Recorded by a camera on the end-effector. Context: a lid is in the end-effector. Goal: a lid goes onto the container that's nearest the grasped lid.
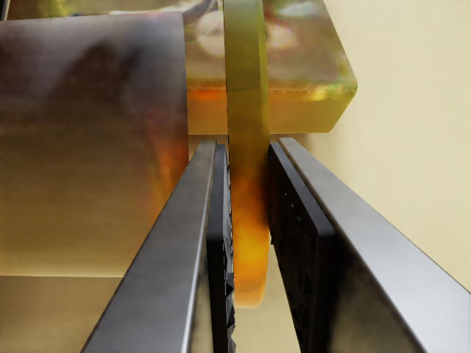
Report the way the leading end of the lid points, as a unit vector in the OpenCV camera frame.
[-1.00, 0.04, -0.02]

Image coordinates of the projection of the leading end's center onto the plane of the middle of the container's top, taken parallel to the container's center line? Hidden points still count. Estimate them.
(186, 158)

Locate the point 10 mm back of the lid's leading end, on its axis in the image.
(251, 156)

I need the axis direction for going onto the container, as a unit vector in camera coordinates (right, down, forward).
[-0.98, 0.04, -0.17]

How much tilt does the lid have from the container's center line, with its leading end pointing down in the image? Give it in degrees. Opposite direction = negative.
1

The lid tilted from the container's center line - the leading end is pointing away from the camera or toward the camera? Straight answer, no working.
away

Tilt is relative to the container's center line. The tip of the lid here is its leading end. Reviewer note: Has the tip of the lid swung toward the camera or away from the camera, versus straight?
The tip has swung 9° away from the camera.

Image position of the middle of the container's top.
(185, 158)

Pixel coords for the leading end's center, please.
(229, 157)
